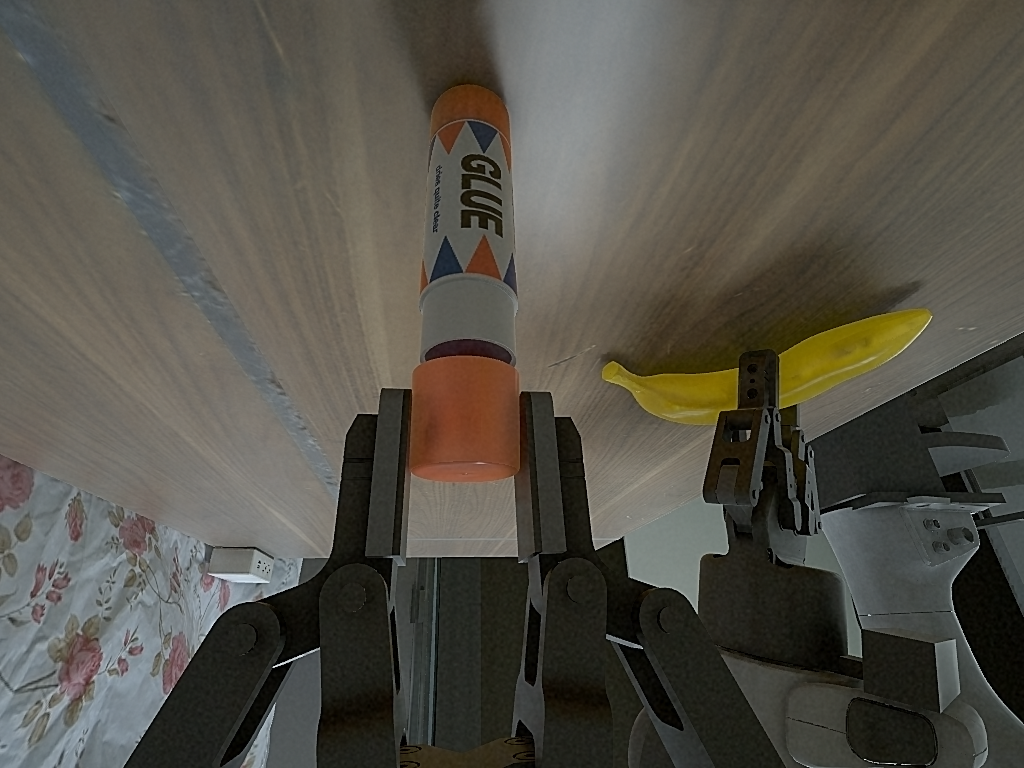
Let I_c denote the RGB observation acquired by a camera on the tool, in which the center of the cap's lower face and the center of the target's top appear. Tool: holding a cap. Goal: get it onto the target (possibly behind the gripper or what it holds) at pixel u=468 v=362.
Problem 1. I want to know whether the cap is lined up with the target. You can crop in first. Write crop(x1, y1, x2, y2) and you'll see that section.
crop(400, 320, 600, 520)
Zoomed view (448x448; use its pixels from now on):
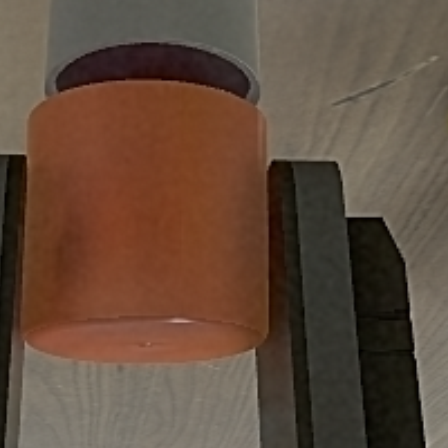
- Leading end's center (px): [148, 127]
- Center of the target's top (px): [153, 96]
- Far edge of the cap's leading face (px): [148, 166]
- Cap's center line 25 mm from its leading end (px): [145, 346]
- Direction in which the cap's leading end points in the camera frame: [-0.02, -0.94, 0.35]
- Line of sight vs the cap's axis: 68.6°
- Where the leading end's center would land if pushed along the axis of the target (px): [148, 97]
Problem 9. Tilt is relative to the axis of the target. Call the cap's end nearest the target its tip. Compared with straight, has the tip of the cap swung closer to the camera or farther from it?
closer
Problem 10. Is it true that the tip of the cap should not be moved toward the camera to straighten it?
Yes
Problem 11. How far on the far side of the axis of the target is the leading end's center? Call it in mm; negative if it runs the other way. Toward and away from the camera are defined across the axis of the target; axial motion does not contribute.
0.4
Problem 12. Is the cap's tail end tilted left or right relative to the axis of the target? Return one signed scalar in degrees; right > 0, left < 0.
0.0
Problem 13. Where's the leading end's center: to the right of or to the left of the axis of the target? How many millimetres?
Left, 0.5 mm
